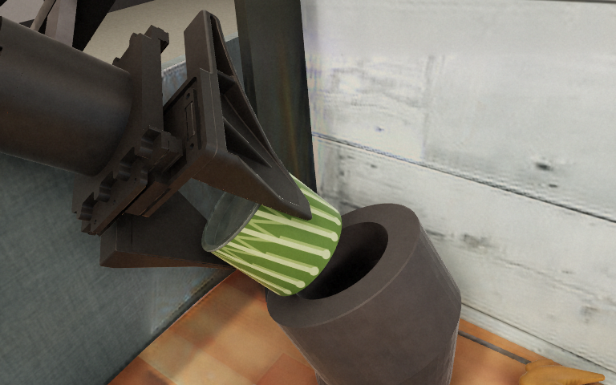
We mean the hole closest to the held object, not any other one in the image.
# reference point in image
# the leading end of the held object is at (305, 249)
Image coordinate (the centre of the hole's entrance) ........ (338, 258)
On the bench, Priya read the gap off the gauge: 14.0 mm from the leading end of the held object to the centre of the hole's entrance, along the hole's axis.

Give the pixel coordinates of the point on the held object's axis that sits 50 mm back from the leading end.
(244, 207)

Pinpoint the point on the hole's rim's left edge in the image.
(294, 290)

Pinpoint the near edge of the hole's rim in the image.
(357, 281)

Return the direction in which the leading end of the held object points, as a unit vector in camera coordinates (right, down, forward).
[0.72, 0.56, 0.40]

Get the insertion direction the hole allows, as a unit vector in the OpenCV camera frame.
[0.53, 0.78, 0.34]

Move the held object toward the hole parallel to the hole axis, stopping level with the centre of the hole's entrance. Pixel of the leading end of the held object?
(316, 265)

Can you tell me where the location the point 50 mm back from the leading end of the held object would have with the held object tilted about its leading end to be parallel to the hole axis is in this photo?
(261, 189)

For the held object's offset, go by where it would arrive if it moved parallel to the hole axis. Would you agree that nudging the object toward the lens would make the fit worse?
No

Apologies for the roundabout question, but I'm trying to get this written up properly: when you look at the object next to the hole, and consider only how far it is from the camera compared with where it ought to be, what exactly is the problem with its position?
It's too far from the camera

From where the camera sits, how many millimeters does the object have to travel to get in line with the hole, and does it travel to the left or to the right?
14.3 mm, to the right

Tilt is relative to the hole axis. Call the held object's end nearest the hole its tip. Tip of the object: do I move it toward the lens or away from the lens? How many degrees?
Toward the lens, 4°

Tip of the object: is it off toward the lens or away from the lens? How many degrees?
Away from the lens, 4°

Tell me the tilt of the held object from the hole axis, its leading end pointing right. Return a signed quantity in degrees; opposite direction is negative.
17

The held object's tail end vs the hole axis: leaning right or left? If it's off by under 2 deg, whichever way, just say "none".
left
